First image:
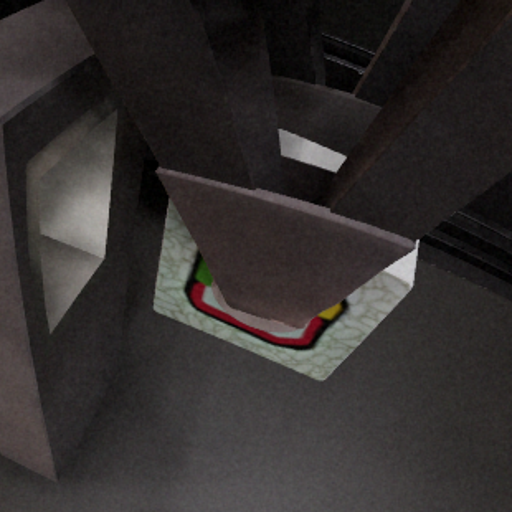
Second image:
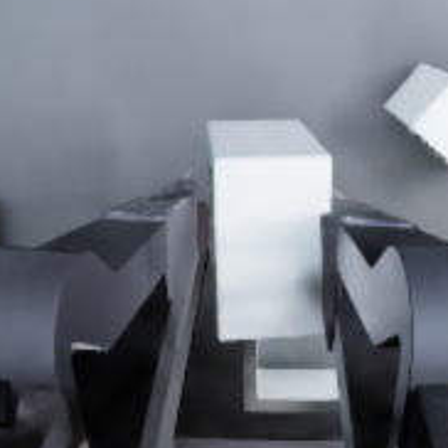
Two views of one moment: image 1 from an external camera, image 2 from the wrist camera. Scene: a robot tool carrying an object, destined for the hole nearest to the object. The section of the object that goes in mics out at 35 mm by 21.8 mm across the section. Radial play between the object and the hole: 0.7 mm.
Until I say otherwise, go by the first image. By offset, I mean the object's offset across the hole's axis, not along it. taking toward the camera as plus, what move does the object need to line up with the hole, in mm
+6.2 mm
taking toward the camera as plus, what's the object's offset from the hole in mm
-6.2 mm
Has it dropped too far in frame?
No
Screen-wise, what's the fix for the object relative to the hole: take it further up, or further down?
Take it further down on the screen.
